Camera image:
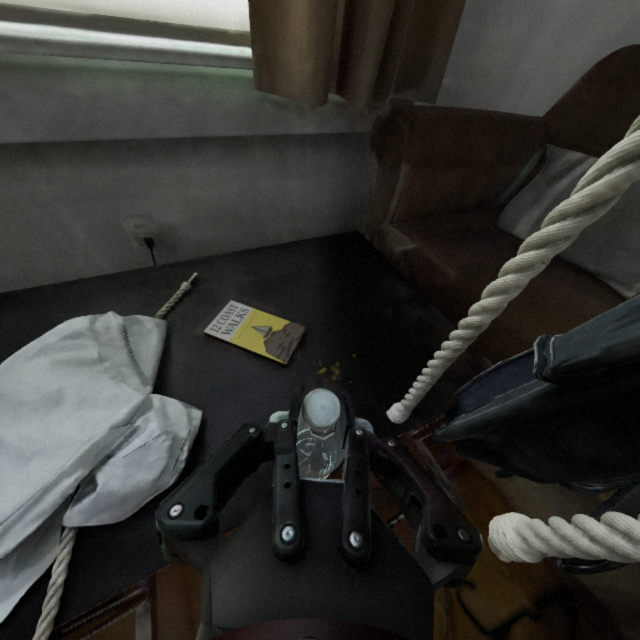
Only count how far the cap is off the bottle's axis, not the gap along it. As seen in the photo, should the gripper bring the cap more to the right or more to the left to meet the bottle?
It should bring it more to the right.

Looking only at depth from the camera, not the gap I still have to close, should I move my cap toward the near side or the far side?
Toward the near side.
